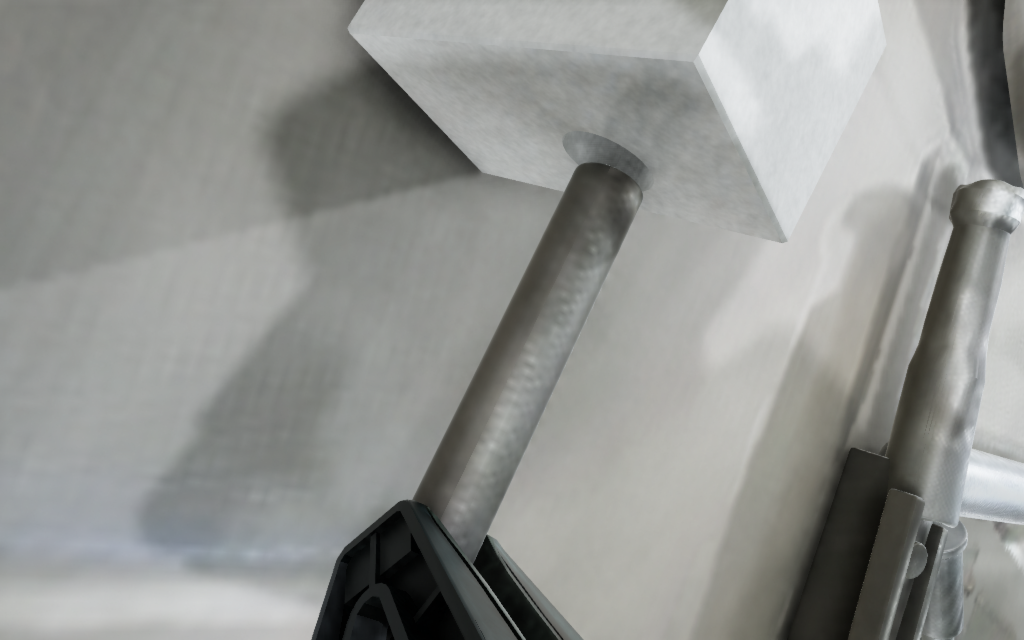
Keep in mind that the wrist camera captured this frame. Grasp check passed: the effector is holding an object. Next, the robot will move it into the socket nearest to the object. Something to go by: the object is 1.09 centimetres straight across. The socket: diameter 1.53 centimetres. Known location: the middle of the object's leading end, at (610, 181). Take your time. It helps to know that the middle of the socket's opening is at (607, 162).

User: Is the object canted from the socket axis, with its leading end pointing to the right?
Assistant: No

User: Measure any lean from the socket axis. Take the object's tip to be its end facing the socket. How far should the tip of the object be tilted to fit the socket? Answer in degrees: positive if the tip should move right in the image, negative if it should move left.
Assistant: +3.0°
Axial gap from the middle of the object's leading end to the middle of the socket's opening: 3 mm
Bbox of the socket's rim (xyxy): [562, 131, 653, 191]

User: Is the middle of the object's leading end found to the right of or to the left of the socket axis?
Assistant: Right
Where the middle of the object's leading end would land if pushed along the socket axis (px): (620, 163)

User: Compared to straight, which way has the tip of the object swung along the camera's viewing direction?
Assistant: Away from the camera

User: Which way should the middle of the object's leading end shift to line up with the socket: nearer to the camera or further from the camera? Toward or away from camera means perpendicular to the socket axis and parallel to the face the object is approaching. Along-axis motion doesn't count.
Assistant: Further

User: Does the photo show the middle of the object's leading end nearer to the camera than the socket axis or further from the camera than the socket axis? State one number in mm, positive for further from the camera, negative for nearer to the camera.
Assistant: -2
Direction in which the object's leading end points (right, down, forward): [0.43, -0.88, 0.22]
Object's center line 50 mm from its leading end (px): (459, 495)
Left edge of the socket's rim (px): (562, 137)
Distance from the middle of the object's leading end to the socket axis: 3 mm
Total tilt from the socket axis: 4.7°
